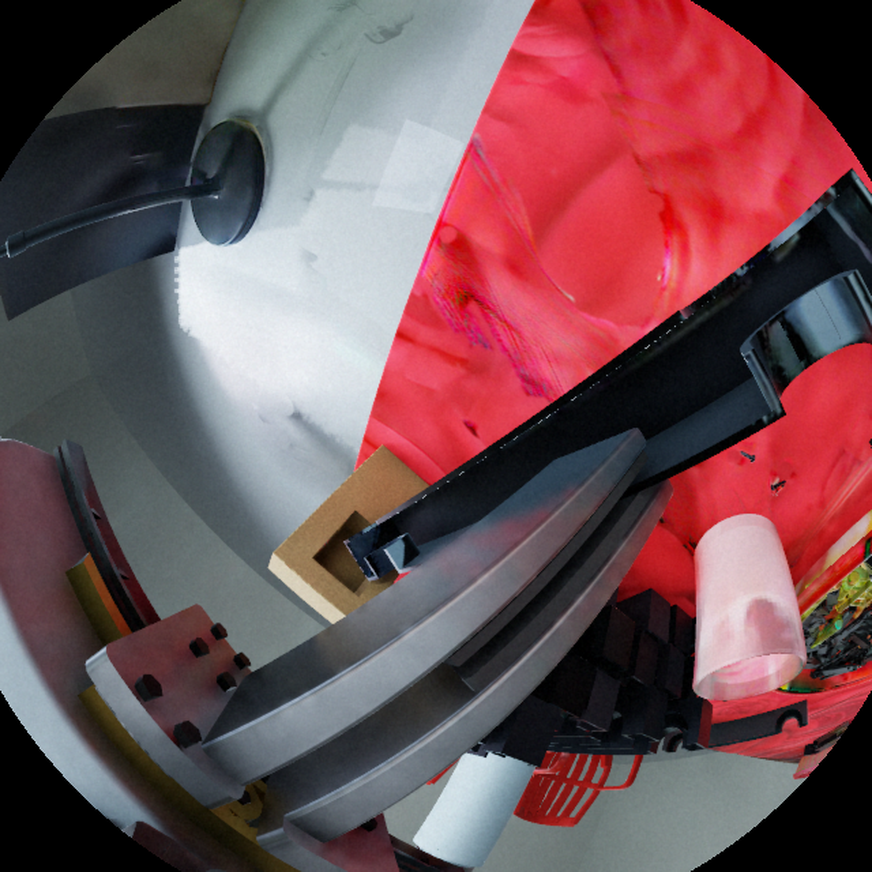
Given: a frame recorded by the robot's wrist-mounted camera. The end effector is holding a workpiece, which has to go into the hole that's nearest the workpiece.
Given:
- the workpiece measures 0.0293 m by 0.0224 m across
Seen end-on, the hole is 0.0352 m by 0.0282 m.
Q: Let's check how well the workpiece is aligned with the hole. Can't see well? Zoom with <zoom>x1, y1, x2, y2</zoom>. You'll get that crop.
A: <zoom>280, 410, 520, 650</zoom>
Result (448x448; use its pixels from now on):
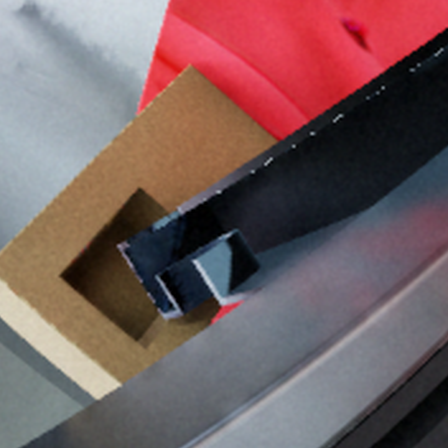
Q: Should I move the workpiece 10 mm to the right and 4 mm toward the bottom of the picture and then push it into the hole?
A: No. That move goes the wrong way. Swing the workpiece's rear end 7 degrees toward the top of the picture, pivoting on its leading end. Roll it 17 degrees anticlockwise, as seen from its rear end. Shift the workpiece 10 mm to the left and 4 mm toward the bottom of the picture. Then slide it straight in.
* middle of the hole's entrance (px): (141, 265)
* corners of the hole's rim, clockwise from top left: (139, 186), (217, 253), (146, 349), (58, 275)
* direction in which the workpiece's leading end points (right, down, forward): [-0.51, 0.44, 0.74]
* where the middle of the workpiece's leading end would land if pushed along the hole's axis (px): (180, 258)
